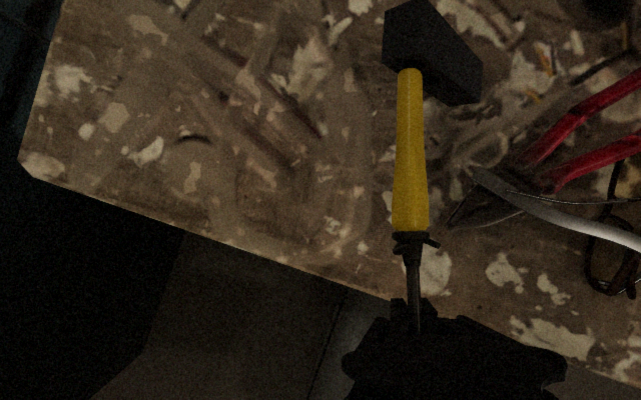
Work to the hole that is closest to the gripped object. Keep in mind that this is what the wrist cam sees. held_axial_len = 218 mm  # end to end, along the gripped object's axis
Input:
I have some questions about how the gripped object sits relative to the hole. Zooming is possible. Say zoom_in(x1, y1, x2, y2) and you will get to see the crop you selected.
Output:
zoom_in(310, 40, 450, 180)
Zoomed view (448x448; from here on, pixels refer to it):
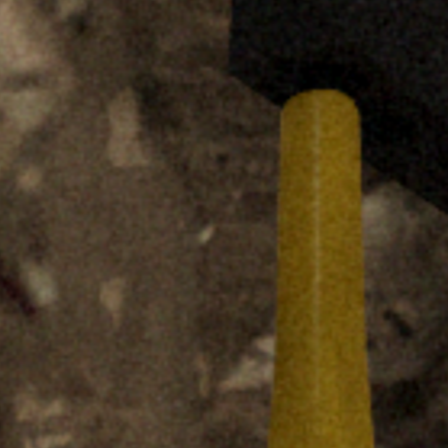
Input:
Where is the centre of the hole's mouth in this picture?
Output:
(321, 82)
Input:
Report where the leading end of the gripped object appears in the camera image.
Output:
(319, 104)
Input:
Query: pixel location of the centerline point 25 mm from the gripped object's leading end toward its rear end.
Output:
(320, 235)
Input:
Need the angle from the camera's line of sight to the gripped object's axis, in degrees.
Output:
66
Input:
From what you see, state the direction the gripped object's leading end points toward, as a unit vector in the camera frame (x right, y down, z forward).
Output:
[0.00, -1.00, 0.05]
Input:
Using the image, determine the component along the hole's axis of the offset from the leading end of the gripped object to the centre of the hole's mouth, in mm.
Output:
4
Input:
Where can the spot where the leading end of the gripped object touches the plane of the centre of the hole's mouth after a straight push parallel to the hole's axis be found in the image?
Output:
(321, 82)
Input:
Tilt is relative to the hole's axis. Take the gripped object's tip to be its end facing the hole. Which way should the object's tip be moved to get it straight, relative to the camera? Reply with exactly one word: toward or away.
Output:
toward
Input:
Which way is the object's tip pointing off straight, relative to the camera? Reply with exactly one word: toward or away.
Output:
away
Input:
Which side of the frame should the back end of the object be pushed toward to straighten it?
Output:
Left
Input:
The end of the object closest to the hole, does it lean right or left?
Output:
It leans left.
